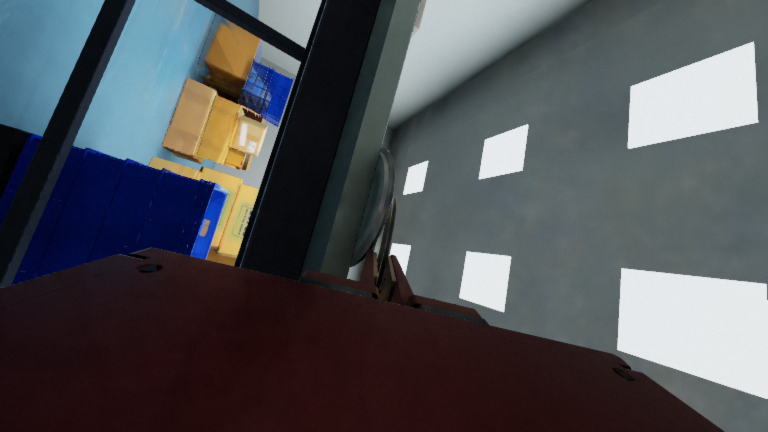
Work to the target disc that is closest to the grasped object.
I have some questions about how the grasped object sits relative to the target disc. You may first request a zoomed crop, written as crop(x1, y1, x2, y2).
crop(230, 50, 600, 420)
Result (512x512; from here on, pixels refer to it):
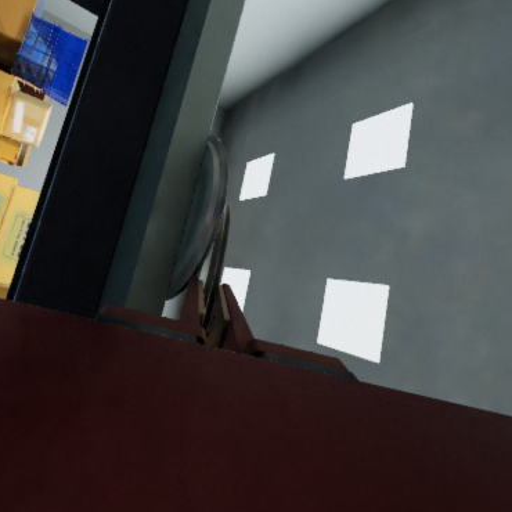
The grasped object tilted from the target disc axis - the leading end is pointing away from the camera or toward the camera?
away
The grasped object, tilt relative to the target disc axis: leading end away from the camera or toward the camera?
away
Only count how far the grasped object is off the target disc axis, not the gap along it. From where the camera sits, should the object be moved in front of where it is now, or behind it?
behind
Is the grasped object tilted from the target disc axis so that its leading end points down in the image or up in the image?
down
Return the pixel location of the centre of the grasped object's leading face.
(198,279)
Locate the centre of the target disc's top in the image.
(180,216)
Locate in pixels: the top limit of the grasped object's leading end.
(216,207)
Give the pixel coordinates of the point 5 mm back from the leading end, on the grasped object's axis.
(206,282)
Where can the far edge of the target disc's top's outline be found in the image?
(154,214)
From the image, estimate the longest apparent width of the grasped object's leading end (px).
156
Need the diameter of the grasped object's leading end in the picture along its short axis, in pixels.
13
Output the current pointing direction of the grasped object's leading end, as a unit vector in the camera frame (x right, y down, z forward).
[-0.96, -0.25, -0.09]
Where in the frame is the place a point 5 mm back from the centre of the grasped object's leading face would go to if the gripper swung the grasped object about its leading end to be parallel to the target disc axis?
(205,281)
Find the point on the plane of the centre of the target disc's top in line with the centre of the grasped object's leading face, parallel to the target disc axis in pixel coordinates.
(166,272)
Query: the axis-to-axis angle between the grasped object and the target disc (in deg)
23
